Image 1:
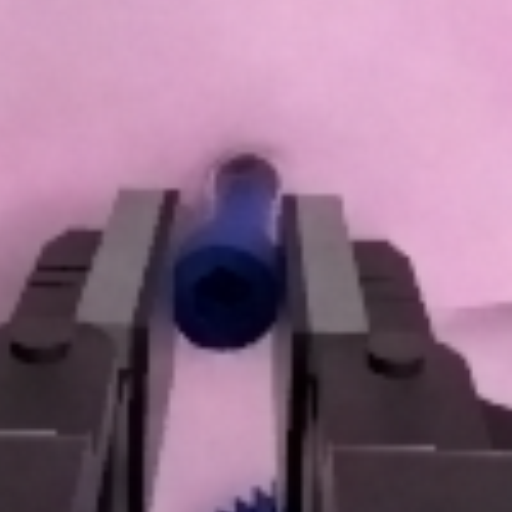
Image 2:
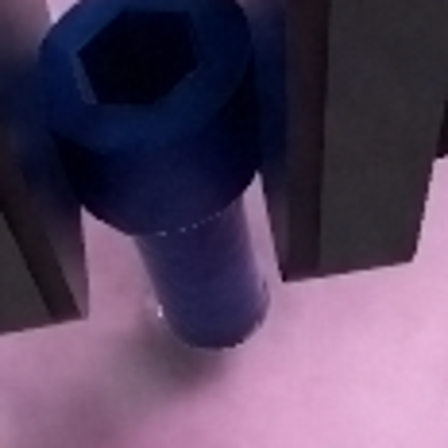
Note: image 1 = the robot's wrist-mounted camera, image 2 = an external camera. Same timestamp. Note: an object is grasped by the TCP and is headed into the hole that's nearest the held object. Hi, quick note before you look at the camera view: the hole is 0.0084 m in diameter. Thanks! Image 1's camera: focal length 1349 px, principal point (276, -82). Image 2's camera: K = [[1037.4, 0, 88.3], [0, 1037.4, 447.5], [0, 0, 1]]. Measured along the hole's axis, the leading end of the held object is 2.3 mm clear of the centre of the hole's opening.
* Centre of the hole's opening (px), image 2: (213, 299)
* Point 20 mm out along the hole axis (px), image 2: (236, 147)
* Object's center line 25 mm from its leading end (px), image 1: (224, 292)
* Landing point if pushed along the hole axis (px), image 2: (211, 318)
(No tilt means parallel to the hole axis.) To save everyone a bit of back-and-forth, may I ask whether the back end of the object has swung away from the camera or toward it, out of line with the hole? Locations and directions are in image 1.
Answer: Toward
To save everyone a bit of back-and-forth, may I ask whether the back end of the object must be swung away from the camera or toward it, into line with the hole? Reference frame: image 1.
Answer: Away
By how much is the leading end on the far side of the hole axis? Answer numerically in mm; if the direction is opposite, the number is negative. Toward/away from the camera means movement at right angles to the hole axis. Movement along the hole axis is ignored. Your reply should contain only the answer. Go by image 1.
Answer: 1.5
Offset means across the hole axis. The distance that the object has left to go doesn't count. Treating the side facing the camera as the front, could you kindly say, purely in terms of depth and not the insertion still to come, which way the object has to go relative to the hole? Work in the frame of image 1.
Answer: Toward the front
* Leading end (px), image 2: (214, 305)
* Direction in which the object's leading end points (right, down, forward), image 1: [0.07, -0.16, 0.98]
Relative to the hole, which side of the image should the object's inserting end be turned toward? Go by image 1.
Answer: Left
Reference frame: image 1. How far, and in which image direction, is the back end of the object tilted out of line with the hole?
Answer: 10° to the left
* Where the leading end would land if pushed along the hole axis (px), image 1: (242, 198)
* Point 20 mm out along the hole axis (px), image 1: (267, 264)
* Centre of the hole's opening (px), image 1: (245, 186)
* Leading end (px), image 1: (244, 207)
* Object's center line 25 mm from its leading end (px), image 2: (144, 78)
